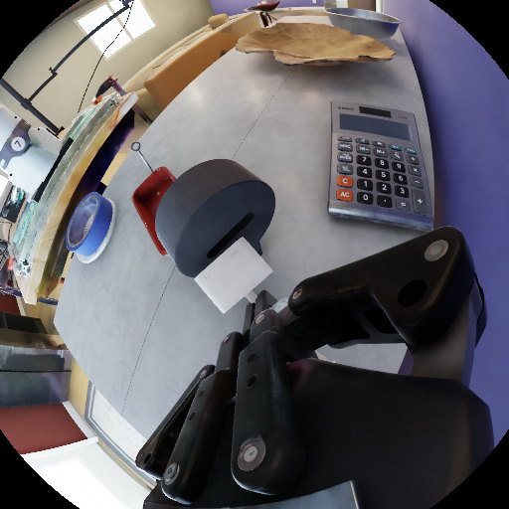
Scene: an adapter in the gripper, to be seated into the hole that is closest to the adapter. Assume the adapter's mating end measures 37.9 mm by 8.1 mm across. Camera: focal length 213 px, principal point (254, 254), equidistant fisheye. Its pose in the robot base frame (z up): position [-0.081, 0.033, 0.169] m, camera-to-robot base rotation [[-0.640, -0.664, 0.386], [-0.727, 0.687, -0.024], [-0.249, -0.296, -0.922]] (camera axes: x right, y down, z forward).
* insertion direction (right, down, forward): [-0.64, -0.66, 0.39]
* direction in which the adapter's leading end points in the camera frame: [-0.66, -0.75, 0.07]
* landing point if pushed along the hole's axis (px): (212, 251)
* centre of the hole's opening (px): (230, 235)
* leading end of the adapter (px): (218, 258)
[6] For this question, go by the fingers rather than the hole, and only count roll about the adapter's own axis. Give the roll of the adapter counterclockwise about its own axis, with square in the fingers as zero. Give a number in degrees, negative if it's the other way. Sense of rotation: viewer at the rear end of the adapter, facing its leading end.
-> -10
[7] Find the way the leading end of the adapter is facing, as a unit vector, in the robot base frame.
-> [0.94, -0.04, 0.33]
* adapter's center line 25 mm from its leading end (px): (246, 291)
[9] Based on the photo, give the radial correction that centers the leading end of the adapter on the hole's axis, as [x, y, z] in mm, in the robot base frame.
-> [0.0, -14.4, -1.7]
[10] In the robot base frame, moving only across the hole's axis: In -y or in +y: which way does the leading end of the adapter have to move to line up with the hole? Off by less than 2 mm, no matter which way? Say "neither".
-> -y
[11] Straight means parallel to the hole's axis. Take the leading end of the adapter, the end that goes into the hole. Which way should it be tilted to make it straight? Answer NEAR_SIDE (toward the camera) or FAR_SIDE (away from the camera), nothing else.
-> FAR_SIDE
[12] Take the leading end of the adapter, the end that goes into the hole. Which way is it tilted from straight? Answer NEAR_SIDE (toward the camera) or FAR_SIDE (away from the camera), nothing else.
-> NEAR_SIDE
